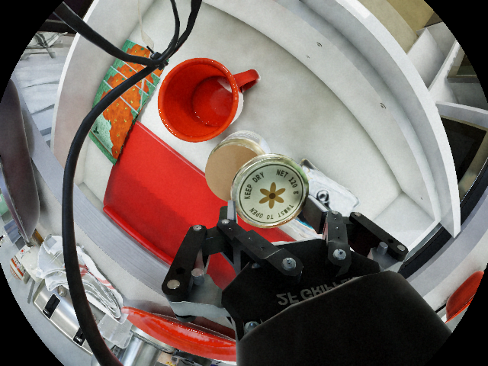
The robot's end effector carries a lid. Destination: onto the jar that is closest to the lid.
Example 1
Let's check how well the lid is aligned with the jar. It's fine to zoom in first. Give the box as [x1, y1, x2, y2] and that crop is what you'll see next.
[130, 70, 370, 310]
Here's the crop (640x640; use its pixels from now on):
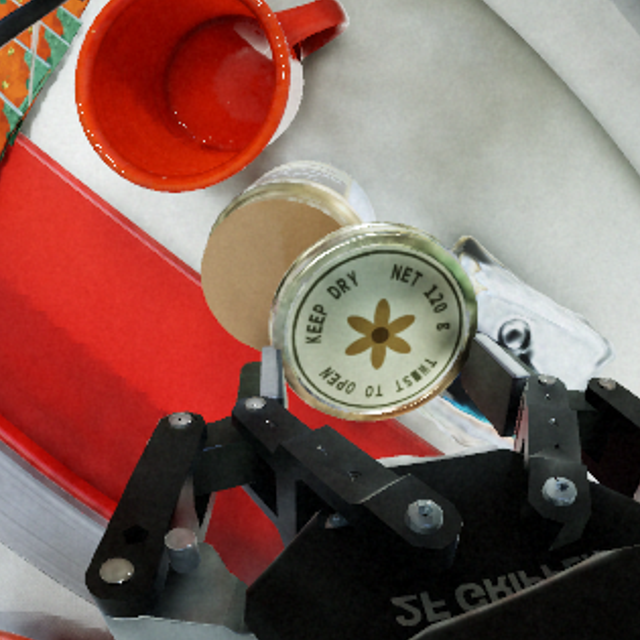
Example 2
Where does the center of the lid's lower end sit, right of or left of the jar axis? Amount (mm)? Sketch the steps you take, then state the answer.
Leading end at (375, 324), jar at (281, 282)
Gap along the axis ≈ 21.5 mm
Pushed straight on, it lands at (375, 299)
Its miss has a component of 95.6 px right
Scale that way ≈ 2.56 px/mm
Offset = 95.6 / 2.56 = 37.3 mm
Final answer: 37.3 mm right
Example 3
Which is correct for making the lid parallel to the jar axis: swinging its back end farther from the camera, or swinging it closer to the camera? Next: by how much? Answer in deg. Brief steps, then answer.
Leading end at (375, 324)
10 mm back along its center line: (381, 337)
If it were straight, that would be at (375, 338)
The difference has a component of 2.1 px closer to the camera
At about 2.67 px/mm, that's 2.1 / 2.67 = 0.8 mm
Its back end leans asin(0.8 / 10) = 5° that way, so its leading end points farther from the camera
Final answer: 5° farther
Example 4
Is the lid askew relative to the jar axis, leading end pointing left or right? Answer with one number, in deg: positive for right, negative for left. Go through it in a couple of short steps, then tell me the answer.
Leading end at (375, 324)
10 mm back along its center line: (381, 337)
If it were straight, that would be at (375, 338)
The difference has a component of 5.9 px right
At about 2.99 px/mm, that's 5.9 / 2.99 = 2.0 mm
Its back end leans asin(2.0 / 10) = 12° that way, so its leading end points left
Final answer: -12
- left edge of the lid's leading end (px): (270, 309)
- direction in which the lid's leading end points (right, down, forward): [-0.07, -0.38, 0.92]
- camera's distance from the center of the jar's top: 18.5 cm
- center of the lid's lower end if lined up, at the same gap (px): (270, 306)
